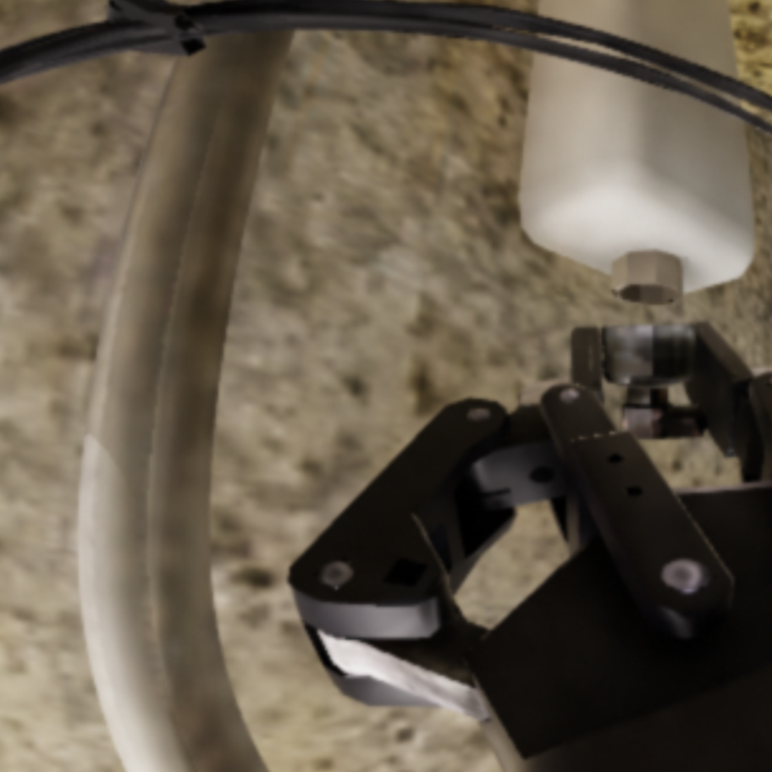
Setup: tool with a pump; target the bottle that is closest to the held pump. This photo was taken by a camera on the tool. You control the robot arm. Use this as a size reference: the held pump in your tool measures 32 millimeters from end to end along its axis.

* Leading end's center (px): (648, 323)
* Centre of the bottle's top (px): (647, 294)
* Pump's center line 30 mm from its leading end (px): (646, 433)
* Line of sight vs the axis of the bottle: 70.5 deg
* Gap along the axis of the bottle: 8.2 mm
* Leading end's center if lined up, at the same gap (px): (646, 323)
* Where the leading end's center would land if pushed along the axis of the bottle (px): (648, 294)
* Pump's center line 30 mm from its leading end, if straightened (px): (645, 435)
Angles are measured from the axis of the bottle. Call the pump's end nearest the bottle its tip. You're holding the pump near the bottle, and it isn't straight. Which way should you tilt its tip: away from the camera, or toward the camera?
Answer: away
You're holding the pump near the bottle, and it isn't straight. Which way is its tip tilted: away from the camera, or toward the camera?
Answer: toward
